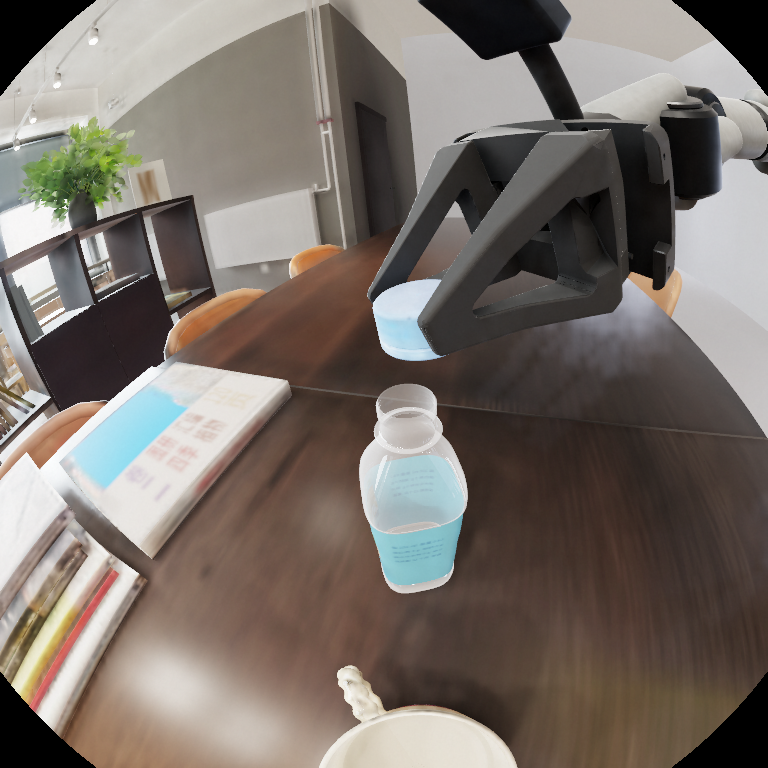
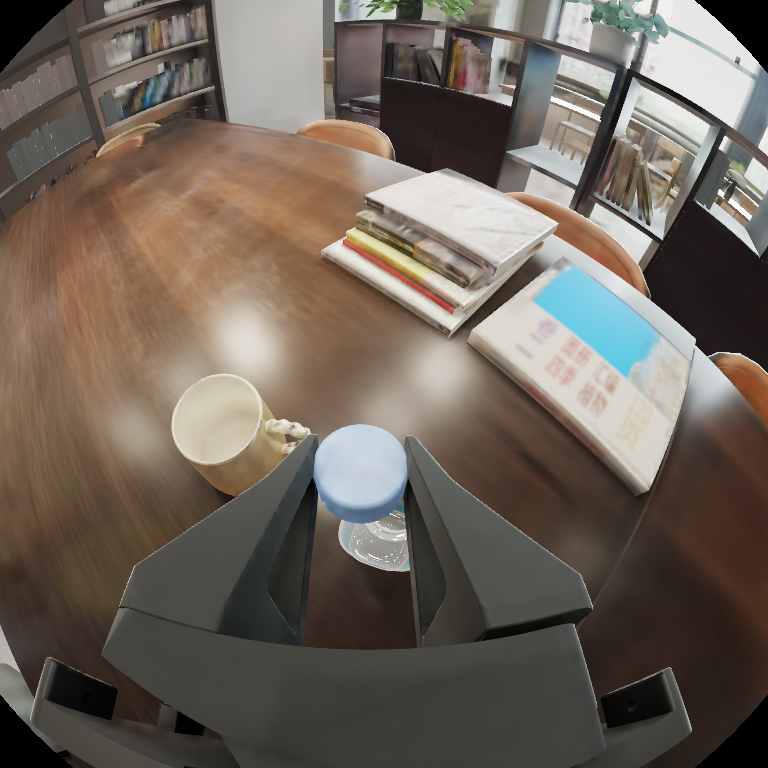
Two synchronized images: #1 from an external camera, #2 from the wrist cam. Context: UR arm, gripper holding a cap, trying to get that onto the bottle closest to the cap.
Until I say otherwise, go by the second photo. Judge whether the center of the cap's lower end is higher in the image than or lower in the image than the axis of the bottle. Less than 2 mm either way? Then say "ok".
ok
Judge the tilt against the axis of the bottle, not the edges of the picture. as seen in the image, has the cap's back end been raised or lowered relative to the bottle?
it's been raised.
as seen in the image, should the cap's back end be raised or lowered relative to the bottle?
it should be lowered.
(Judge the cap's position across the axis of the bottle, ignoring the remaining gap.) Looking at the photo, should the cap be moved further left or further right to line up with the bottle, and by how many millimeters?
Further right, 15.7 mm
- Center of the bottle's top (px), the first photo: [406, 400]
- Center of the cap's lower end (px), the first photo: [424, 336]
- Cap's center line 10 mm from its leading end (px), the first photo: [420, 310]
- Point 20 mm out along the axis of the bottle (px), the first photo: [403, 361]
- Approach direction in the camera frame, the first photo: [0.10, 0.83, 0.55]
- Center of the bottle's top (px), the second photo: [397, 502]
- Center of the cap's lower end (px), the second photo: [361, 482]
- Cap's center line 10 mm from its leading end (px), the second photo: [360, 470]
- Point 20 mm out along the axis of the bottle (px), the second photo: [401, 492]
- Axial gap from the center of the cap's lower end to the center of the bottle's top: 36.9 mm
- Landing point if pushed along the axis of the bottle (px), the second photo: [362, 504]
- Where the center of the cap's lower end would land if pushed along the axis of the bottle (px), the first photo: [427, 419]
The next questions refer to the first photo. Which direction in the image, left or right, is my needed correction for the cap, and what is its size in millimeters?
Left, 8.6 mm
